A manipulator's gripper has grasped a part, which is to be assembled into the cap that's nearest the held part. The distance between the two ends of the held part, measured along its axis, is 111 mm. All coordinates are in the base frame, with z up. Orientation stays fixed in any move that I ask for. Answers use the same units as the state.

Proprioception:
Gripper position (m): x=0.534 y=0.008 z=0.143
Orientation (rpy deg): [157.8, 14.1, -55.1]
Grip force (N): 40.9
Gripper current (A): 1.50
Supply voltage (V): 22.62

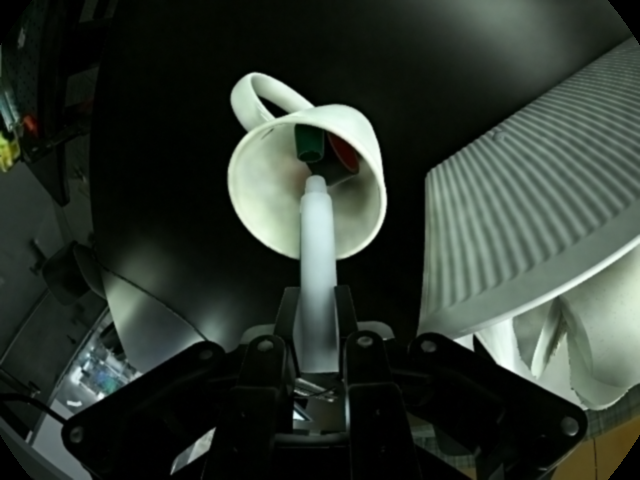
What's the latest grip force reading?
40.9 N
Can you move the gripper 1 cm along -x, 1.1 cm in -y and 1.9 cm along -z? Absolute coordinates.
x=0.524 y=-0.003 z=0.124
